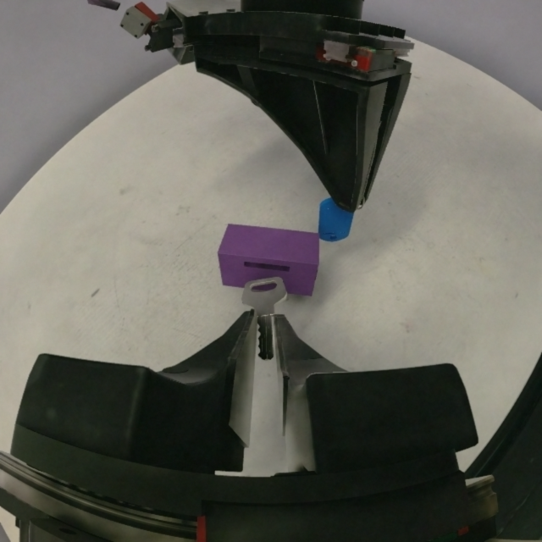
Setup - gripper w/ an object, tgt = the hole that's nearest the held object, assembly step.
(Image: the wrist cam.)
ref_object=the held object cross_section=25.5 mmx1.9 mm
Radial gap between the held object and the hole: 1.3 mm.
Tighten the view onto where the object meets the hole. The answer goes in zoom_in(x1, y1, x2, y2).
zoom_in(170, 230, 320, 380)
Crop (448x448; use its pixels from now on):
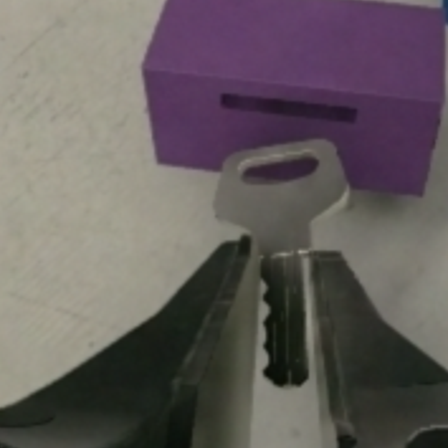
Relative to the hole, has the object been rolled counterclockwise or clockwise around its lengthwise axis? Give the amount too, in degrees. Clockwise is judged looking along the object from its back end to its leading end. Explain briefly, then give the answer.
Across its leading end, its midline runs from [227, 155] to [331, 139]
Matched to the hole, that would run from [226, 148] to [332, 147]
So it's rolled about 13° counterclockwise
So: counterclockwise, 13°
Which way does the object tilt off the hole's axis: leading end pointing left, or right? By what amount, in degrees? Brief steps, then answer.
Leading end at [279, 147]
50 mm back along its center line: [285, 386]
If it were straight, that would be at [233, 385]
The difference has a component of 50.6 px right
At about 6.31 px/mm, that's 50.6 / 6.31 = 8.0 mm
Its back end leans asin(8.0 / 50) = 9° that way, so its leading end points left
So: left, 9°
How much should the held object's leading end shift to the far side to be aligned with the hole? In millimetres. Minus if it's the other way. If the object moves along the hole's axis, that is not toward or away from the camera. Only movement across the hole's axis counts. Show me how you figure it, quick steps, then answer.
Leading end at [279, 147], hole at [288, 108]
Gap along the axis ≈ 12.4 mm
Pushed straight in, it lands at [288, 101]
Its miss has a component of 6.7 px to the near side
Scale that way ≈ 3.31 px/mm
Offset = 6.7 / 3.31 = 2.0 mm
So: 2.0
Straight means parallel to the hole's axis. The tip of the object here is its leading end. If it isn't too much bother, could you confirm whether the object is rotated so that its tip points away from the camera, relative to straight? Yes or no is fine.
Yes
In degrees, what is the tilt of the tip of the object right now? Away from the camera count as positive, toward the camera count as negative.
+2°
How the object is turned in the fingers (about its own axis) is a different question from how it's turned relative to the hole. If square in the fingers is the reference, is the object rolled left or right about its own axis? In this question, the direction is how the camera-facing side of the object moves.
left
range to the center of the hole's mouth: 17.2 cm
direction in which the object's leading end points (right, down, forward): [-0.03, -0.74, 0.68]
